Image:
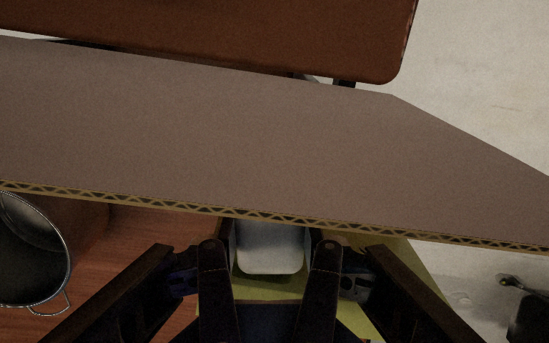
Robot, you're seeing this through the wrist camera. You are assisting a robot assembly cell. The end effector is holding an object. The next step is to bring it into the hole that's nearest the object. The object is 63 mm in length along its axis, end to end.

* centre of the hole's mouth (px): (260, 265)
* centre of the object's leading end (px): (270, 258)
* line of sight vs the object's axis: 40 degrees
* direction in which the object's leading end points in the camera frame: [0.00, 0.81, 0.58]
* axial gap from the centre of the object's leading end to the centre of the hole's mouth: 7.8 mm
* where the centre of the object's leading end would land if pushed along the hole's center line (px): (268, 269)
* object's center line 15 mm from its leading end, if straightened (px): (275, 238)
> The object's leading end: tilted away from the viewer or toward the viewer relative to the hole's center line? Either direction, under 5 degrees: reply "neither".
away
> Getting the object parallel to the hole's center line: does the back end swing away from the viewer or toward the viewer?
away
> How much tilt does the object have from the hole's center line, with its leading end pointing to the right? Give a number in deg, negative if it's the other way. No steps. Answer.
9
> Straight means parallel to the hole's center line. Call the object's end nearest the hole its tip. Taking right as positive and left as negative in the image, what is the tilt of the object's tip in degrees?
9°
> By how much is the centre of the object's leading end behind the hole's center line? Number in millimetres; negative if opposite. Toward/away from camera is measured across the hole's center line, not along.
-1.2
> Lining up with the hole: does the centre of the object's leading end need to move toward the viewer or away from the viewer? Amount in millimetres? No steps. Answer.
1.2 mm away
